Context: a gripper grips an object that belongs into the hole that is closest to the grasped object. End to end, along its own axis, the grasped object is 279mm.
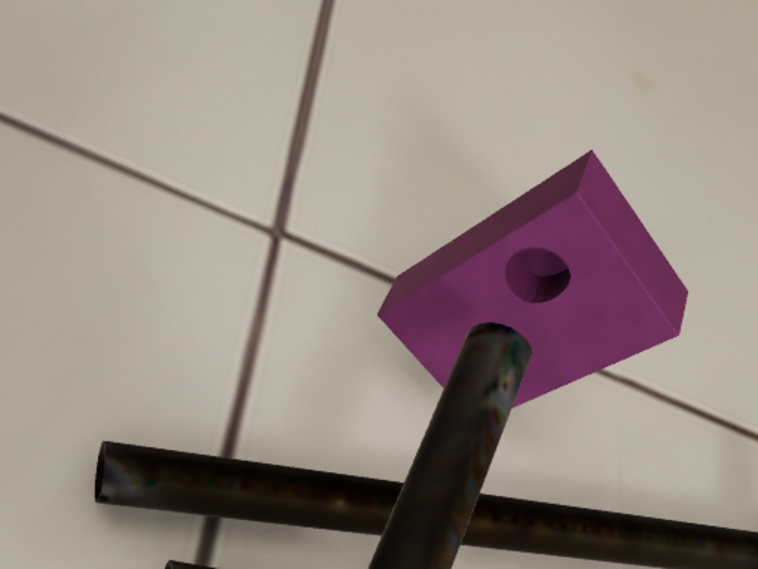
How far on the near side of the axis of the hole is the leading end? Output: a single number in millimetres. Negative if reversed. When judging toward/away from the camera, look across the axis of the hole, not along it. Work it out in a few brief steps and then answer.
Leading end at (498, 347), hole at (537, 276)
Gap along the axis ≈ 34.7 mm
Pushed straight in, it lands at (527, 272)
Its miss has a component of 1.0 px to the near side
Scale that way ≈ 2.99 px/mm
Offset = 1.0 / 2.99 = 0.3 mm
Final answer: +0.3

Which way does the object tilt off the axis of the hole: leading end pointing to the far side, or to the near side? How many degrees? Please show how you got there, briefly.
If it were straight, the object would be seen about 41° from end-on
It's seen about 49° from end-on
Its rear end leans 49 - 41 = 8° to the far side, so its leading end points to the near side
Final answer: near side, 8°

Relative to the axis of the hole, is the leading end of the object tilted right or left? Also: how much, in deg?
right, 1°
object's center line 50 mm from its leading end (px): (439, 496)
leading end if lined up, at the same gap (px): (508, 352)
